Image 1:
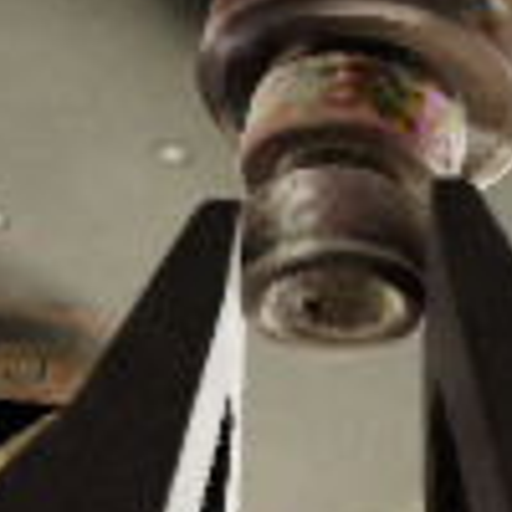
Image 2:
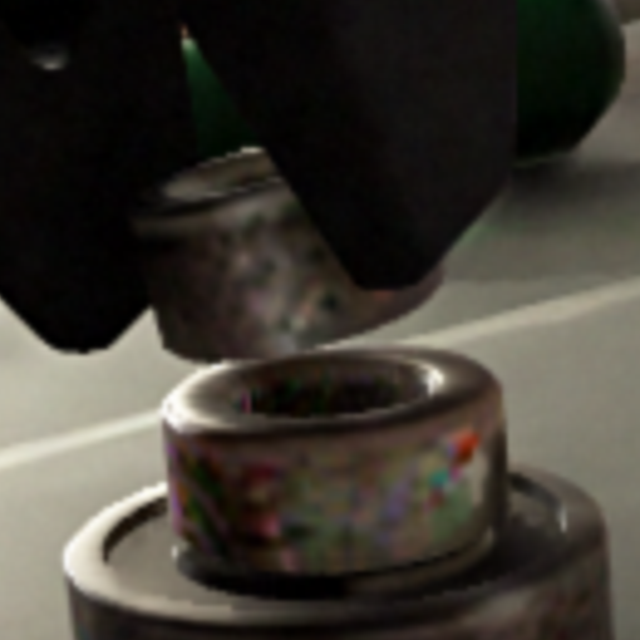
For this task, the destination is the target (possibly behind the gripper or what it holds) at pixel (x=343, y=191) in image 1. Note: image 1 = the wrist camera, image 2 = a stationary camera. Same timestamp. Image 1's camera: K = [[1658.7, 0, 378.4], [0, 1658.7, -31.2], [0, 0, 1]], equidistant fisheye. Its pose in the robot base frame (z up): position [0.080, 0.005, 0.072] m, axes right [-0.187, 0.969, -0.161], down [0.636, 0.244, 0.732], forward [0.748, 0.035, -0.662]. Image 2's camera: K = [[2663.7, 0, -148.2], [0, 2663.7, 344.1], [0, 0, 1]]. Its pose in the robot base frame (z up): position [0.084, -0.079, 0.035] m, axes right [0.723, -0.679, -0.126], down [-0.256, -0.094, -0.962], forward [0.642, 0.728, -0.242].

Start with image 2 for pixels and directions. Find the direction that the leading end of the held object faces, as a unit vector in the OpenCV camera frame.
[0.28, 0.95, 0.17]
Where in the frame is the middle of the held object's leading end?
[305, 321]
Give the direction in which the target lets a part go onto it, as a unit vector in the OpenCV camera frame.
[0.13, 0.96, 0.24]
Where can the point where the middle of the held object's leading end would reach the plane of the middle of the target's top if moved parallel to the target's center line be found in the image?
[311, 394]
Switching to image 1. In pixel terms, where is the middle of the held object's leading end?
[334, 219]
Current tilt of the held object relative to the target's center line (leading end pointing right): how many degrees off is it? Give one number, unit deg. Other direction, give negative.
-9
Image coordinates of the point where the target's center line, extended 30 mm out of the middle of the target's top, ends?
[275, 511]
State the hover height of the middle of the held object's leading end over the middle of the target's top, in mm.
4.2 mm
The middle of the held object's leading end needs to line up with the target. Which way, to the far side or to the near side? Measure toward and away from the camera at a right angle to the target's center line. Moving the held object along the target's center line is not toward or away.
Far side
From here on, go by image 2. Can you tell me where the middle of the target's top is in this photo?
[327, 385]
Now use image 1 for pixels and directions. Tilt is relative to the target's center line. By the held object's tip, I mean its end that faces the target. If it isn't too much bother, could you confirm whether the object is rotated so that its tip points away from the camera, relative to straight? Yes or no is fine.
Yes
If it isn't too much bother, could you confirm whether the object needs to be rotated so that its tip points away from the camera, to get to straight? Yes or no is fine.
No
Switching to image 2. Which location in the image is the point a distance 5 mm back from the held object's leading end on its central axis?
[282, 234]
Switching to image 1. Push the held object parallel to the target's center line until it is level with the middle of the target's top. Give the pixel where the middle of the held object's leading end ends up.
[343, 178]
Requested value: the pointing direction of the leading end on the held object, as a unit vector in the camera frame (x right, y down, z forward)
[0.00, -0.72, 0.70]
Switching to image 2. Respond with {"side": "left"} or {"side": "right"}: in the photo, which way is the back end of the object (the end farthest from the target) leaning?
{"side": "left"}
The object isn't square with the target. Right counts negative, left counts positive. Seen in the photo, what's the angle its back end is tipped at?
9°
